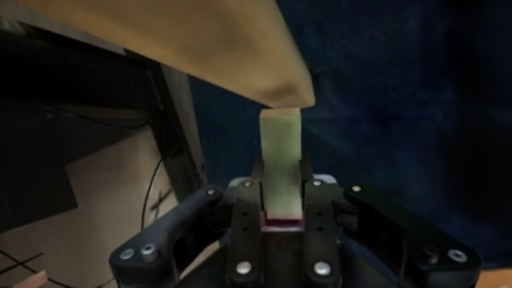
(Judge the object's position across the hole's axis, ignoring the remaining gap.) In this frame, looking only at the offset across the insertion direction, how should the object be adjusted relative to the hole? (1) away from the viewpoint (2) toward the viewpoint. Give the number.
2
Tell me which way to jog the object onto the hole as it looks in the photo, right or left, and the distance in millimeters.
Left, 3 millimeters
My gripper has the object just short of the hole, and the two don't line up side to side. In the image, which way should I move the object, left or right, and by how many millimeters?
Left, 3 mm
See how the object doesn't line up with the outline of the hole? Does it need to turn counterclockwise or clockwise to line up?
counterclockwise
